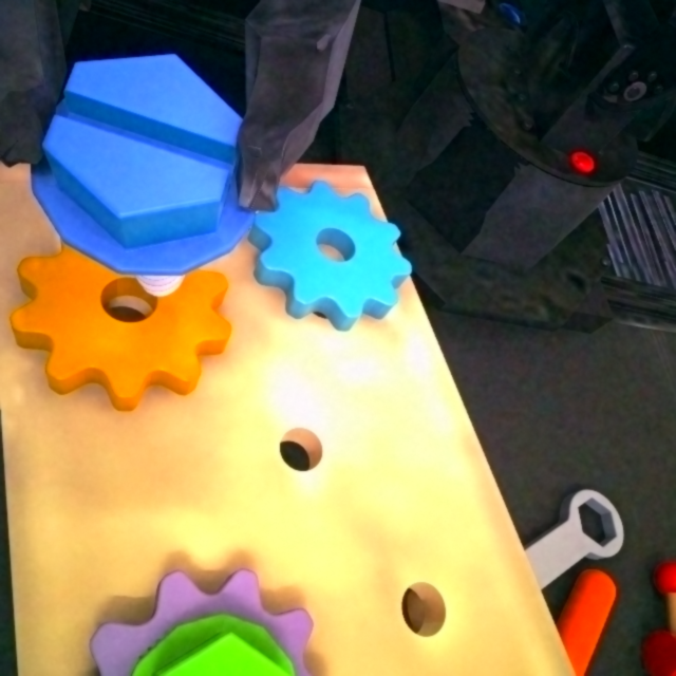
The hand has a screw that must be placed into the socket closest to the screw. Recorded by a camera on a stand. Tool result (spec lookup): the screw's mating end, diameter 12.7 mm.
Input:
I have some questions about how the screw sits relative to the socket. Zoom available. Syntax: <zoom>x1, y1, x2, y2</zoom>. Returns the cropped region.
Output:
<zoom>0, 100, 290, 390</zoom>
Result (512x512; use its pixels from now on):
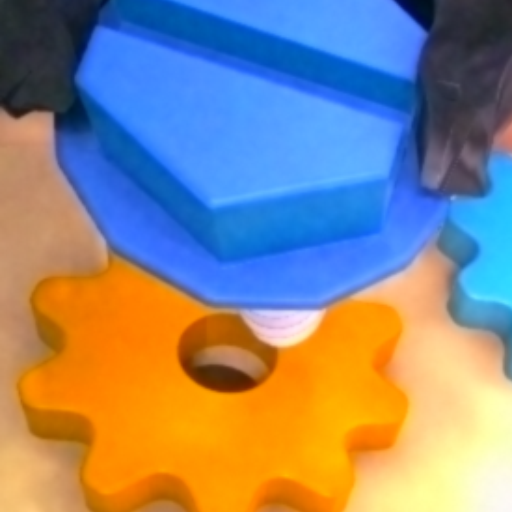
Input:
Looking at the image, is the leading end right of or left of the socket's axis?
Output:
Right
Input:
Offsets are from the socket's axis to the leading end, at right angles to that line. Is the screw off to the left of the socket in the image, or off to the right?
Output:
It's off to the right.
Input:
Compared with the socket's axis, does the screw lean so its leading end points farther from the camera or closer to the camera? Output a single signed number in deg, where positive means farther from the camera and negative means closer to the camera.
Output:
+16
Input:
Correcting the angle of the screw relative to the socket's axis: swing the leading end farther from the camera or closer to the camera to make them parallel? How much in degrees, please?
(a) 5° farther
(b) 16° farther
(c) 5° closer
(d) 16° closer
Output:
d
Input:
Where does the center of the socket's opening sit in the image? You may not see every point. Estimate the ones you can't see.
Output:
(228, 351)
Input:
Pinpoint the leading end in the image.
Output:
(284, 310)
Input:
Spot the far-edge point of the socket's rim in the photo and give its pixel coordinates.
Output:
(233, 312)
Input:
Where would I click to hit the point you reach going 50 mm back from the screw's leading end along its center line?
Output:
(267, 121)
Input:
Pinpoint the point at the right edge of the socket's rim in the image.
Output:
(277, 357)
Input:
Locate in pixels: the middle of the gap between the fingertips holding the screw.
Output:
(235, 130)
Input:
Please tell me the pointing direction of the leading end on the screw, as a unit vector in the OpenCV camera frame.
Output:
[-0.27, 0.22, 0.94]
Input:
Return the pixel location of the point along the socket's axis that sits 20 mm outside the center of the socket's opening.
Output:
(234, 268)
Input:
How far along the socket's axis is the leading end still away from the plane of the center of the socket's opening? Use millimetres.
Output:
12.7 mm
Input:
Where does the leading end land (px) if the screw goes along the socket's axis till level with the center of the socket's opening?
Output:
(276, 359)
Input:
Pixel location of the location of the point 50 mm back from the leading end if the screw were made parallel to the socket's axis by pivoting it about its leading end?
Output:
(329, 11)
